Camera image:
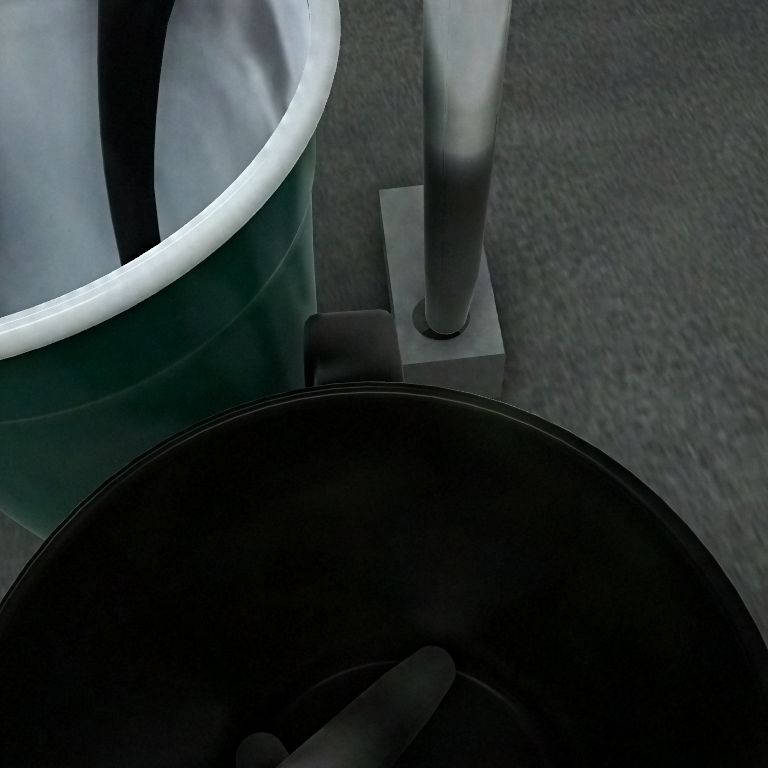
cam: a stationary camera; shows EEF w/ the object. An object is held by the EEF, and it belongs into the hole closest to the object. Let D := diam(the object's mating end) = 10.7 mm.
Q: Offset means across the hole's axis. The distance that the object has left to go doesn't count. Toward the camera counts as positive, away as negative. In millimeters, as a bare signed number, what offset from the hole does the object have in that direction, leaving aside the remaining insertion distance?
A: 2.5
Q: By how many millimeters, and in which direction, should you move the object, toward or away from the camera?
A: 2.5 mm away from the camera
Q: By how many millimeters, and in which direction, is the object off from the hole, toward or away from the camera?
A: 2.5 mm toward the camera
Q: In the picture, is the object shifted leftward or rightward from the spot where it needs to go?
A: It's shifted rightward.
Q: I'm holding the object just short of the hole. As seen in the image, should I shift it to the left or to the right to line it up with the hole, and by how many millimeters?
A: To the left, 1.1 mm
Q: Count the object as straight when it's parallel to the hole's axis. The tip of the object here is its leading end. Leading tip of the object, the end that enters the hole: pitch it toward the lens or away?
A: Toward the lens
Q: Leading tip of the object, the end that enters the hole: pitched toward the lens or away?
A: Away
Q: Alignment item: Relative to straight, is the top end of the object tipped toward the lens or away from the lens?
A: The top end is tipped 6° toward the lens.
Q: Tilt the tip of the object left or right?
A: Right
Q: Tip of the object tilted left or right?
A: Left
